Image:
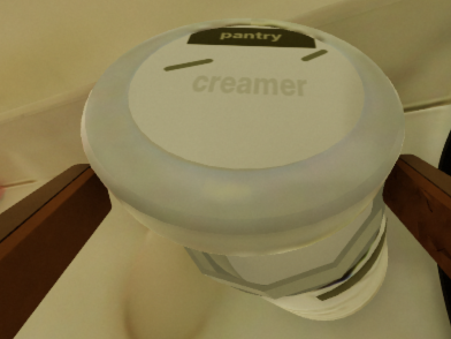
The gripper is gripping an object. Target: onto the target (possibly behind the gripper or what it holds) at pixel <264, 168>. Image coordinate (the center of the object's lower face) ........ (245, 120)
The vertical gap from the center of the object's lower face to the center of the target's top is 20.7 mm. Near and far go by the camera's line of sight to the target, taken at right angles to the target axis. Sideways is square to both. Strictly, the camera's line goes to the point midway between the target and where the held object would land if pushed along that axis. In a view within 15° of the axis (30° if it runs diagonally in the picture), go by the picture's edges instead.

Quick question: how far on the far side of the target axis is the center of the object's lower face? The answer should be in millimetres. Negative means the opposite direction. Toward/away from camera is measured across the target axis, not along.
5
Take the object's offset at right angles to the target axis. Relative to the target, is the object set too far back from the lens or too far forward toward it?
Too far back from the lens, 5 mm.
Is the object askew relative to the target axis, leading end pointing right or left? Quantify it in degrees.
19.2° left
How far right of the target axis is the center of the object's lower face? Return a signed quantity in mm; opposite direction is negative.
3
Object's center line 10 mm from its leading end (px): (245, 97)
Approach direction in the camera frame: [0.36, 0.61, 0.70]
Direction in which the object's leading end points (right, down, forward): [0.01, 0.67, 0.75]
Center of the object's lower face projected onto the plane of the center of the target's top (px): (264, 156)
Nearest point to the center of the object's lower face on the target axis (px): (244, 134)
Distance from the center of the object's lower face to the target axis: 6 mm
